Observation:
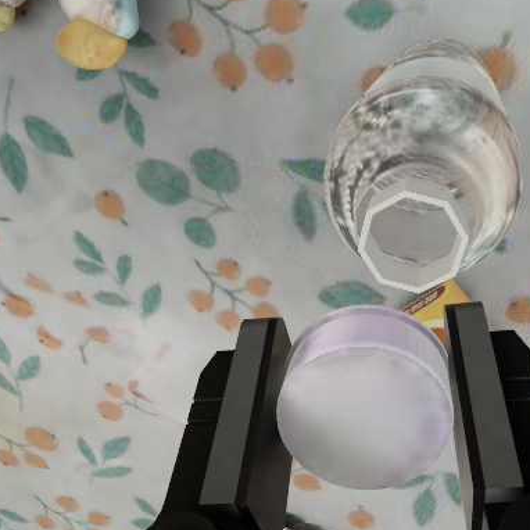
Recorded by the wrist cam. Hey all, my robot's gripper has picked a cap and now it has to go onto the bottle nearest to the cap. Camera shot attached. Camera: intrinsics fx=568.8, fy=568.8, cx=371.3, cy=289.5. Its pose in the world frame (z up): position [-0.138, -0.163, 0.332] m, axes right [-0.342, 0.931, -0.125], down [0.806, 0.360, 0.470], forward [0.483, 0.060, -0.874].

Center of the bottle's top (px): [411, 244]
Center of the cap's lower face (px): [368, 379]
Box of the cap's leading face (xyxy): [285, 303, 451, 446]
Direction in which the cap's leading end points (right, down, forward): [0.03, -0.40, 0.92]
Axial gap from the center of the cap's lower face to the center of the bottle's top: 35.2 mm
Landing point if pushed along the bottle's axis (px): [387, 291]

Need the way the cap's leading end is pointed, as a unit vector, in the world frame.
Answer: [0.11, -0.06, -0.99]

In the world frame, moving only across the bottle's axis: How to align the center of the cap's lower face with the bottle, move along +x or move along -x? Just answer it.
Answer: -x

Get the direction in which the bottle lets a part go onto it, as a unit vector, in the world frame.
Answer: [0.00, 0.00, -1.00]

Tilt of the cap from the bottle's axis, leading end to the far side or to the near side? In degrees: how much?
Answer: Far side, 6°

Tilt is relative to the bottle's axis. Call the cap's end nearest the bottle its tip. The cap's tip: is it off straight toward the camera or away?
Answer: Away, by 6°.

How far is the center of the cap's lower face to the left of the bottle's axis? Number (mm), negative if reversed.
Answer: 3.7

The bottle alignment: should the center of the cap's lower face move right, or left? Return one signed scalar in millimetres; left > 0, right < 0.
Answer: -3.7

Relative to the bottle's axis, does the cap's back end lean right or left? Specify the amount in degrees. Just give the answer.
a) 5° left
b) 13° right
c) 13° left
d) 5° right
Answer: d

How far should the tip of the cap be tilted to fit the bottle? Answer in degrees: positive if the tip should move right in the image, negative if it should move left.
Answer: +5°

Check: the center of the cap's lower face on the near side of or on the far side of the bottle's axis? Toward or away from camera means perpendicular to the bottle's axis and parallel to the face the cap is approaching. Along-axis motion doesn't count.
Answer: Far side

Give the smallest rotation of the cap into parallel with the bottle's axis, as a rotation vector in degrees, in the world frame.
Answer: [3, 6, 0]
